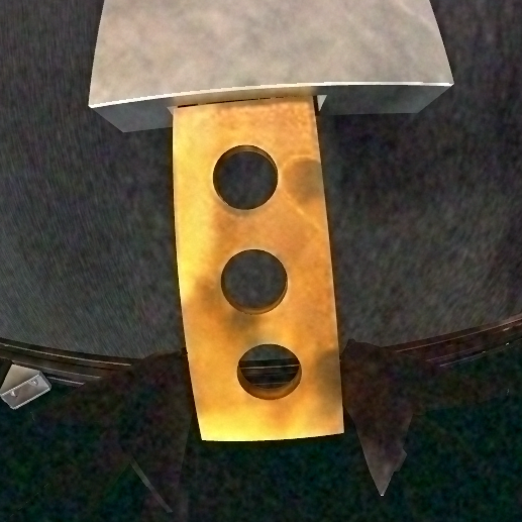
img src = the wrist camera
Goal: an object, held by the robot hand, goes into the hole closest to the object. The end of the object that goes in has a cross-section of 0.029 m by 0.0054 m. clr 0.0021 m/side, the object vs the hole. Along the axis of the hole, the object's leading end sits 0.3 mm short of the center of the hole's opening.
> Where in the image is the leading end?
(243, 104)

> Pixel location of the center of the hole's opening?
(247, 107)

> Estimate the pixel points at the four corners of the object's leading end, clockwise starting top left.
(173, 106), (312, 95), (309, 104), (179, 114)

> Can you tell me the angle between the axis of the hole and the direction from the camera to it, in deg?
69°

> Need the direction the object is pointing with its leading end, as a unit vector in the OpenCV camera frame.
[-0.08, -0.99, 0.14]

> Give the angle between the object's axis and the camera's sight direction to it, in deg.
68°

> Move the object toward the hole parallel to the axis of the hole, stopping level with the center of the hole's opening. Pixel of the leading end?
(243, 103)

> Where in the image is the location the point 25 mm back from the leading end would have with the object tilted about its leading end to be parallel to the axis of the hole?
(251, 226)

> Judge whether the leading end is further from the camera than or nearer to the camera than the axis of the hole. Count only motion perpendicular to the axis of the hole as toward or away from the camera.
nearer

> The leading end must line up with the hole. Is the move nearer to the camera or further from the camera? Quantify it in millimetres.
further, 3 mm

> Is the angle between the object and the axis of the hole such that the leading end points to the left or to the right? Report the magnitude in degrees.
0°

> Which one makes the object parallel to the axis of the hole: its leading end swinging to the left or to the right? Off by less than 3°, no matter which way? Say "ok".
ok

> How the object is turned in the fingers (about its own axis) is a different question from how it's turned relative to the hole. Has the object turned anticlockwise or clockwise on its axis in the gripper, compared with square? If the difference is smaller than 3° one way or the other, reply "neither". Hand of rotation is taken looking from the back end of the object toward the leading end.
neither

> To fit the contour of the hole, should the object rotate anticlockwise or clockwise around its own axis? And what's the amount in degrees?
clockwise, 1°

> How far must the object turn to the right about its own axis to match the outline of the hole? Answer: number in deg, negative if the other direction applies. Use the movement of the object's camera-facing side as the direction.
1
